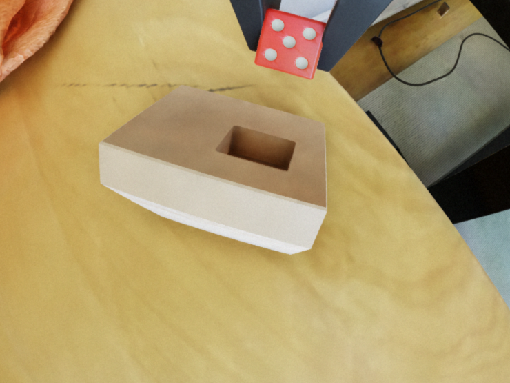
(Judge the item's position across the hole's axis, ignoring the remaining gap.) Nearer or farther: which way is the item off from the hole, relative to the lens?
Farther
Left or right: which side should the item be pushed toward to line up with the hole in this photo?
left
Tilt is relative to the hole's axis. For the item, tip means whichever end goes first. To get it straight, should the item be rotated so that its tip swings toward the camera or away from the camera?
Away from the camera
